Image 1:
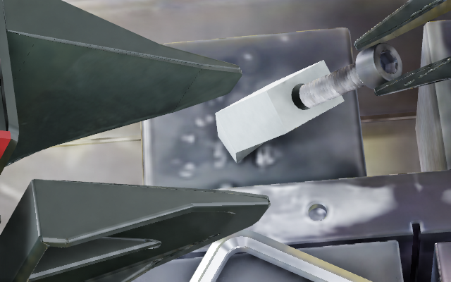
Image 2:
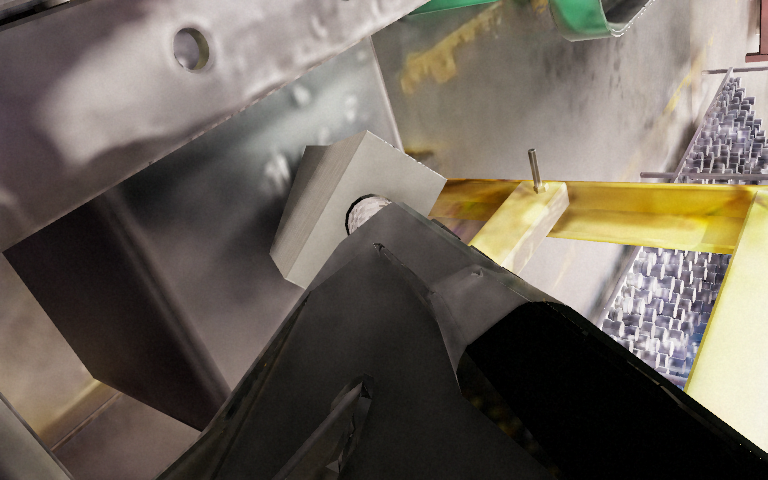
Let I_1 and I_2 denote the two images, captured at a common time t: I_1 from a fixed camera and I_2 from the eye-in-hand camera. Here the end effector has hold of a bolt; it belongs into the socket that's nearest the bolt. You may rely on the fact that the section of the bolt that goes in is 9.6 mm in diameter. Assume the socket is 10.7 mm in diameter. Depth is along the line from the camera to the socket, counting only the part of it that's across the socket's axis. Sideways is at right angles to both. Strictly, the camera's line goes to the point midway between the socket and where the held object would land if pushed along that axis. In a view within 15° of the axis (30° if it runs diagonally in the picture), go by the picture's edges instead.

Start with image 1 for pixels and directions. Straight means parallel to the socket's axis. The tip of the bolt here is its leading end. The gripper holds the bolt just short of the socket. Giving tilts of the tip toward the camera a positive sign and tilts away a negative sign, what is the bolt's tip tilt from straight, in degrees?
+14°
